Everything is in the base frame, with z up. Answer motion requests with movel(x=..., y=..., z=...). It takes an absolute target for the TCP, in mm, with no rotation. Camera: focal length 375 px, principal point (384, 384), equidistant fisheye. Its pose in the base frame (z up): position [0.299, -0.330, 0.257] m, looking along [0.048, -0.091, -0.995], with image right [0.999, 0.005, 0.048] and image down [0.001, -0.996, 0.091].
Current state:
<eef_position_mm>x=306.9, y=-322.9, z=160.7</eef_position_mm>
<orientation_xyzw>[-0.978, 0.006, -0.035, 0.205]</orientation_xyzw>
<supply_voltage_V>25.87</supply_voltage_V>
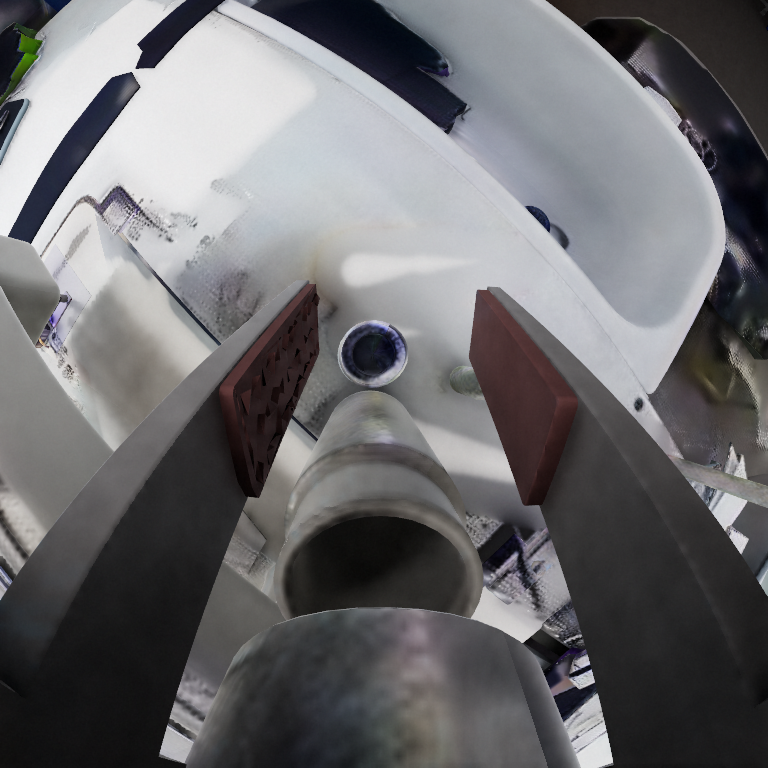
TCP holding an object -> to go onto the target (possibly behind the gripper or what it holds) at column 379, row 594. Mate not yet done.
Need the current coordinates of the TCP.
x=306.9, y=-322.9, z=160.7
